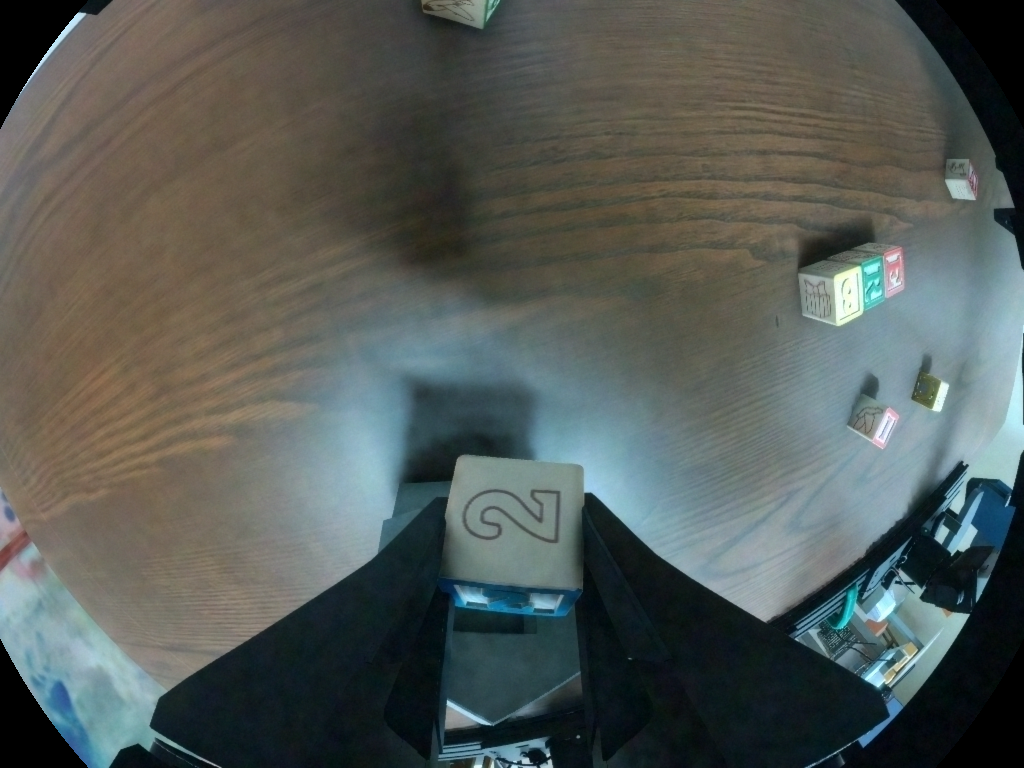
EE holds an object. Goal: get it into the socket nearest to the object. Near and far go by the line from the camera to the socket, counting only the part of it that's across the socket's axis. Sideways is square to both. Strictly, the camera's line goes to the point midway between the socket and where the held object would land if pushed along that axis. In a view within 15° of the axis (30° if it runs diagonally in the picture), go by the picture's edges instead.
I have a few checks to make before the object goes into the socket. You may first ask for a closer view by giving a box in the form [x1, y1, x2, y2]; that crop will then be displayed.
[410, 450, 630, 670]
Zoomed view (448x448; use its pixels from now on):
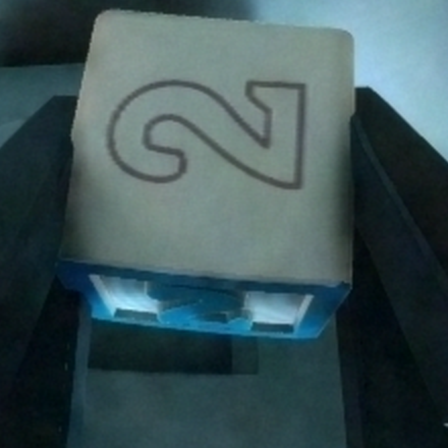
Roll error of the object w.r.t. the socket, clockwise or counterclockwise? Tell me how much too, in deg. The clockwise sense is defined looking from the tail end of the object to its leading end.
Clockwise, 6.8°
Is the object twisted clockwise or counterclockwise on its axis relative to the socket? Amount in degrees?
Clockwise, 6.8°
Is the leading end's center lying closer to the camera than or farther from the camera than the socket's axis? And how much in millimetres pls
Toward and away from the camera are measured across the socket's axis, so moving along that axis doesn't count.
Closer, 2.5 mm
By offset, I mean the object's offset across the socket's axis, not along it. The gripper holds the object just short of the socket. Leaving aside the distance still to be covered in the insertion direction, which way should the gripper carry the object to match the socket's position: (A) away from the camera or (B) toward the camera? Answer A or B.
A
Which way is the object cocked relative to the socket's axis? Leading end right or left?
Right
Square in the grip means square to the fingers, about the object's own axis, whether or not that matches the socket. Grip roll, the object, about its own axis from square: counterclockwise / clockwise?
Clockwise
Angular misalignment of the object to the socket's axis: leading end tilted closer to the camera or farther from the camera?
Farther
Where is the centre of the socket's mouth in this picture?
x=167, y=289
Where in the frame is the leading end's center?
x=210, y=226
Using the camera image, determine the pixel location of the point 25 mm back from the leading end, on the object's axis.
x=212, y=155
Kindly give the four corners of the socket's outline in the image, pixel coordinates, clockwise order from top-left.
x=82, y=202, x=250, y=215, x=259, y=374, x=73, y=367
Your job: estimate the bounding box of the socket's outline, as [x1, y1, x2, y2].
[73, 202, 259, 374]
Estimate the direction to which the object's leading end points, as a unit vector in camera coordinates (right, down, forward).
[0.00, 0.69, 0.72]
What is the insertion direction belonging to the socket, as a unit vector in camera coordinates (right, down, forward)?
[-0.22, 0.73, 0.65]
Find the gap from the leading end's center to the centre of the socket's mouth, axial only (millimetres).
36.4 mm
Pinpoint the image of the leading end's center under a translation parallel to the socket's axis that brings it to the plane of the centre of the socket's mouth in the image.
x=163, y=301
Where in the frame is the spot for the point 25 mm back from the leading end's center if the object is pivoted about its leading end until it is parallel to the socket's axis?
x=262, y=141
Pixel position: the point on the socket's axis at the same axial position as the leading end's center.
x=216, y=210
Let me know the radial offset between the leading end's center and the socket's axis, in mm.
2.6 mm
